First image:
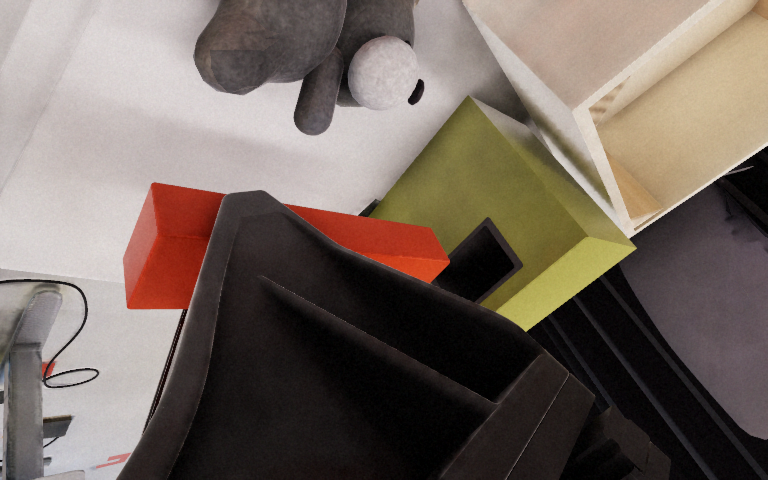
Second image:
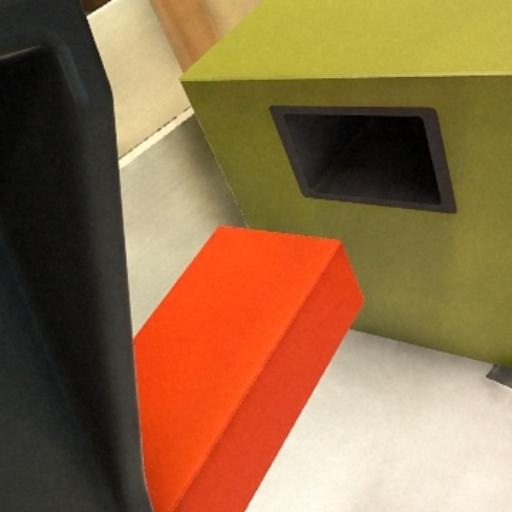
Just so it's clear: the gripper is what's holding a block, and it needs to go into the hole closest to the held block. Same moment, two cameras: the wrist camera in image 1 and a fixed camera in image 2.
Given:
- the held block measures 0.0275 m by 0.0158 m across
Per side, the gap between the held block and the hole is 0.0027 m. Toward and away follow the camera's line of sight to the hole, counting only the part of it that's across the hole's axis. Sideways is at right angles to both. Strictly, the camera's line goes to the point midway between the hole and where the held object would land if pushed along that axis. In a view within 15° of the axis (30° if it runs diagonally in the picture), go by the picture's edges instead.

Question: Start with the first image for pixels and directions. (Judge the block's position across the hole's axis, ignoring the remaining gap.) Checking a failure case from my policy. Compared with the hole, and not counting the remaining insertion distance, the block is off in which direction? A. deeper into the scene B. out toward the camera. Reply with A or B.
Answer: A
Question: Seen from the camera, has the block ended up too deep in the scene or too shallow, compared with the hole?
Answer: Too deep
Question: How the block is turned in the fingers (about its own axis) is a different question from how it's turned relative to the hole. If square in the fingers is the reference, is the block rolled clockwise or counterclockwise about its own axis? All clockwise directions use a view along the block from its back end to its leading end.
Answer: Clockwise
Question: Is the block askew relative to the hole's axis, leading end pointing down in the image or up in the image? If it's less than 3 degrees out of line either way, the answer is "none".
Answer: none
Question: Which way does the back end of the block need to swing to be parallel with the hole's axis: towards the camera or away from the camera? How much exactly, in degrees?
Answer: Towards, 3 degrees
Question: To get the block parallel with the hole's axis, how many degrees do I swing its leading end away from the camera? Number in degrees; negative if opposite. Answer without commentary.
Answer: +3
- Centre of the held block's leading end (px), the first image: (417, 268)
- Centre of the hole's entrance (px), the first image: (471, 271)
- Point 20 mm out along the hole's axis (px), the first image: (440, 269)
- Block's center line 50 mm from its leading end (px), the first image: (294, 259)
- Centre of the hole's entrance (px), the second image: (360, 158)
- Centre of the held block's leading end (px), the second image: (290, 261)
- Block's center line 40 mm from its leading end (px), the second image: (173, 439)
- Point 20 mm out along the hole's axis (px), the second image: (312, 220)
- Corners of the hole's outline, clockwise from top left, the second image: (281, 113), (422, 116), (442, 205), (311, 191)
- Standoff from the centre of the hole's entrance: 30.8 mm
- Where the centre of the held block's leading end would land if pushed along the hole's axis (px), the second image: (367, 161)
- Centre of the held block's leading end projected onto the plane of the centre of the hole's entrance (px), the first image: (468, 272)
